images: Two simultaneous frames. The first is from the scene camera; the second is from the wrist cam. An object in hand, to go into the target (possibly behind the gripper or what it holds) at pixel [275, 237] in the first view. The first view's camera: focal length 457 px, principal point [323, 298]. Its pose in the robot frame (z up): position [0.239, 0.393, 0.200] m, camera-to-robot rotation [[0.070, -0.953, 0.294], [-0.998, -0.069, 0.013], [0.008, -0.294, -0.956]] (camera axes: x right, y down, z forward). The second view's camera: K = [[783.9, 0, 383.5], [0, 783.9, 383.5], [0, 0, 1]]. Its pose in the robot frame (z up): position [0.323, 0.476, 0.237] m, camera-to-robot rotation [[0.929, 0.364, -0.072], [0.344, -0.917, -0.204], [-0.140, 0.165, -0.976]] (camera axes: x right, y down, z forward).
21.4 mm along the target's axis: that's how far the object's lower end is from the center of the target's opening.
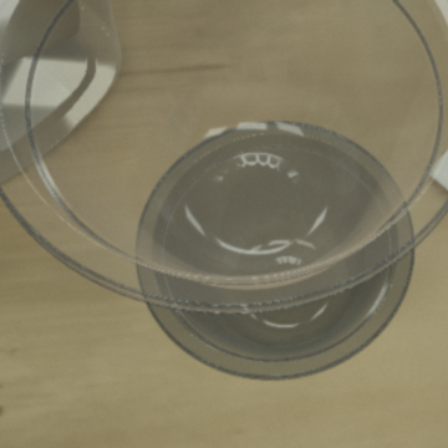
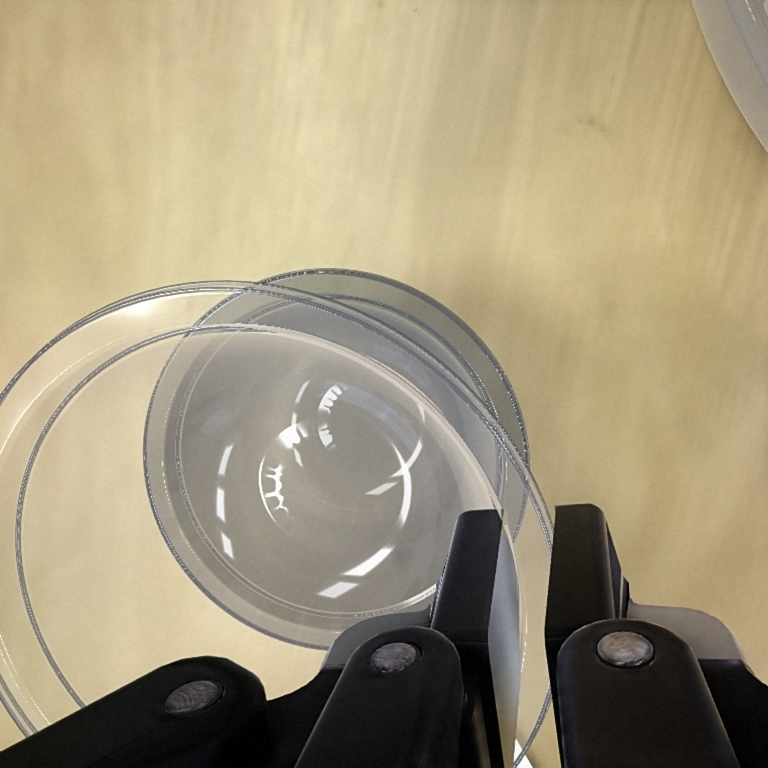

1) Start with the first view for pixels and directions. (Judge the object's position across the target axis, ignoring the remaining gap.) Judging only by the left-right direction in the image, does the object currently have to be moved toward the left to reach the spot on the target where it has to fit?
No
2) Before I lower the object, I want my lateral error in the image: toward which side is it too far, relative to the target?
The left.
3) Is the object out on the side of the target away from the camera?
Yes
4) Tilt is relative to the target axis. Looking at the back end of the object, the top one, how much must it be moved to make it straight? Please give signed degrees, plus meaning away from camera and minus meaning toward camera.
+3°
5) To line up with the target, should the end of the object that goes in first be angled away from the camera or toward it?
toward
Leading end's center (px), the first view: [257, 197]
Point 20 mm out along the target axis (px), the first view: [269, 210]
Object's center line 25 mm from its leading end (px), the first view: [250, 149]
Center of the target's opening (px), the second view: [328, 469]
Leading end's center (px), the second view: [327, 485]
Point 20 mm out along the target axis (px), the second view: [309, 493]
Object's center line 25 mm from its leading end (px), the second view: [293, 530]
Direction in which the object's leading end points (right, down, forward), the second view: [0.19, -0.21, 0.96]
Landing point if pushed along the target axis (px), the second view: [346, 459]
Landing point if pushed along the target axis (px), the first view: [265, 228]
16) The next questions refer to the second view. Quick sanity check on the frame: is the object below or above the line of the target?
Above
